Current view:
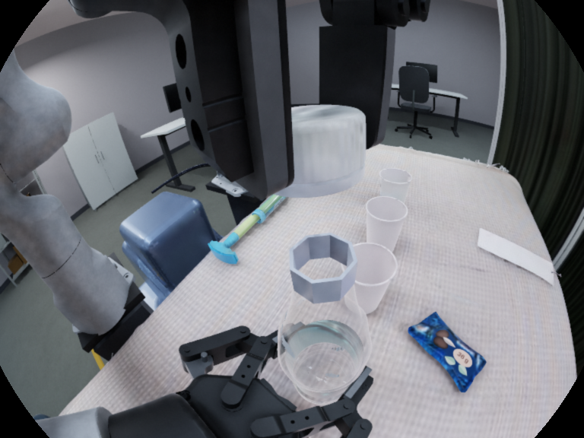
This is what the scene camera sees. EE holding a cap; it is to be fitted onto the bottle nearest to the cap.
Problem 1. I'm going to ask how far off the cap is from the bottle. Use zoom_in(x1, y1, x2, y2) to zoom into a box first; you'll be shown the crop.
zoom_in(210, 110, 460, 360)
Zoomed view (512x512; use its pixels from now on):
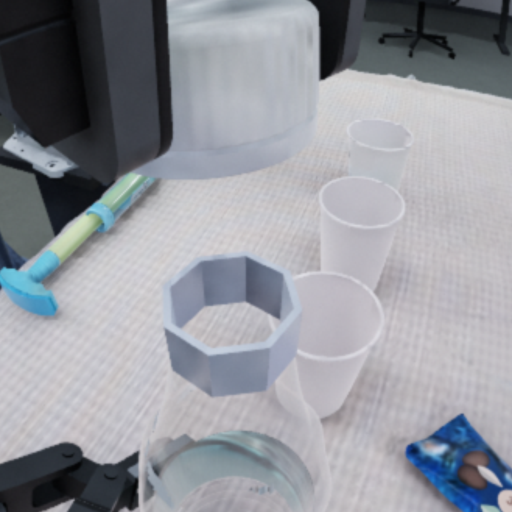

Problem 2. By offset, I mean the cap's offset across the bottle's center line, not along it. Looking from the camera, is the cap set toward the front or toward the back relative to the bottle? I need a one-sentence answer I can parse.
It is set toward the back.

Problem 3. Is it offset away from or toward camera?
Away
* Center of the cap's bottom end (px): (205, 123)
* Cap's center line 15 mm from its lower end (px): (194, 18)
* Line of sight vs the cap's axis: 66 degrees
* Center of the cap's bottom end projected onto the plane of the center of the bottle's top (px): (218, 290)
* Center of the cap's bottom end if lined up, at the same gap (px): (219, 128)
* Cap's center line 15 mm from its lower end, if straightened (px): (194, 19)
